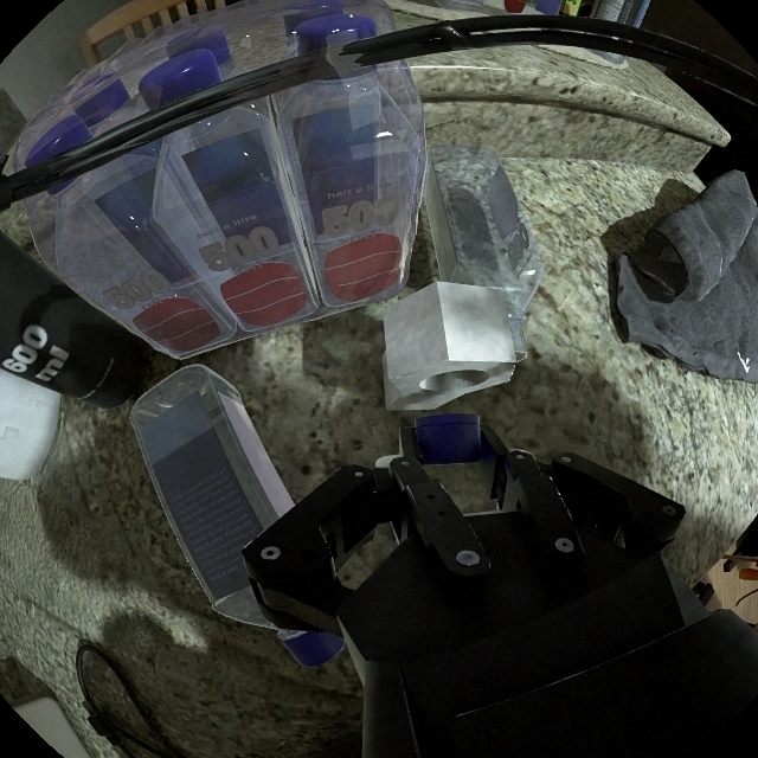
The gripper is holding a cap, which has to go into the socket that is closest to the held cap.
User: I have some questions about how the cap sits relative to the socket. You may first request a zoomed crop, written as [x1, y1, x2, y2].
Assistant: [360, 360, 510, 510]
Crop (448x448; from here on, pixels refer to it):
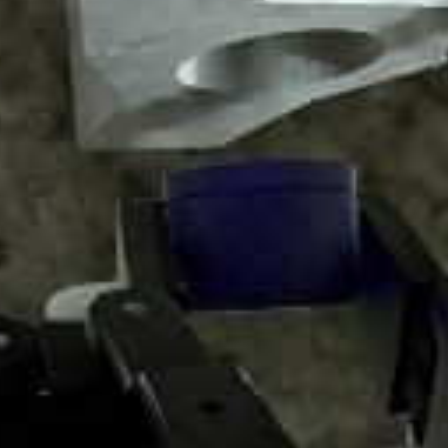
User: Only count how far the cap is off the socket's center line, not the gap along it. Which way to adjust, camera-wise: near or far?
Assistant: Near.
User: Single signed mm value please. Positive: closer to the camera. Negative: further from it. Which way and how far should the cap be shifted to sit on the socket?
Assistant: 10.0
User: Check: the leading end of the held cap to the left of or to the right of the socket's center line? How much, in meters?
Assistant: 0.0061 m left
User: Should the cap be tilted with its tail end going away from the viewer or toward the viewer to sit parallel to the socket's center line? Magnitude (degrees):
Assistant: 1 degree toward
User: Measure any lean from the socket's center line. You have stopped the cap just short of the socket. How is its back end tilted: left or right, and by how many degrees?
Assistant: Left, 3°
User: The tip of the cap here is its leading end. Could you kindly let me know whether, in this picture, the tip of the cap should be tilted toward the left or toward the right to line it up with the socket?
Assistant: The tip should be tilted toward the left.
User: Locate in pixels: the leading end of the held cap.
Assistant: (258, 175)
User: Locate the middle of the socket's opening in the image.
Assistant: (282, 63)
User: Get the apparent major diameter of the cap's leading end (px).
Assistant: 193
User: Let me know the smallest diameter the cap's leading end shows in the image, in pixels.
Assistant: 27
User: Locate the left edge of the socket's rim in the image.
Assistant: (177, 76)
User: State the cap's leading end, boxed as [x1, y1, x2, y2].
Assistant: [162, 159, 354, 189]
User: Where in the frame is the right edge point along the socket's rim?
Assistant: (387, 48)
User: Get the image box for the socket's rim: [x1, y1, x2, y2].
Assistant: [177, 29, 387, 91]
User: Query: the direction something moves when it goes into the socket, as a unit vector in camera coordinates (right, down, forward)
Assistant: [-0.07, -0.96, 0.28]
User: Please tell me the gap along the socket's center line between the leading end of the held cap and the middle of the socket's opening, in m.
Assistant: 0.0157
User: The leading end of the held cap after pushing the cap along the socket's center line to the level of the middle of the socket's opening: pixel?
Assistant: (247, 83)
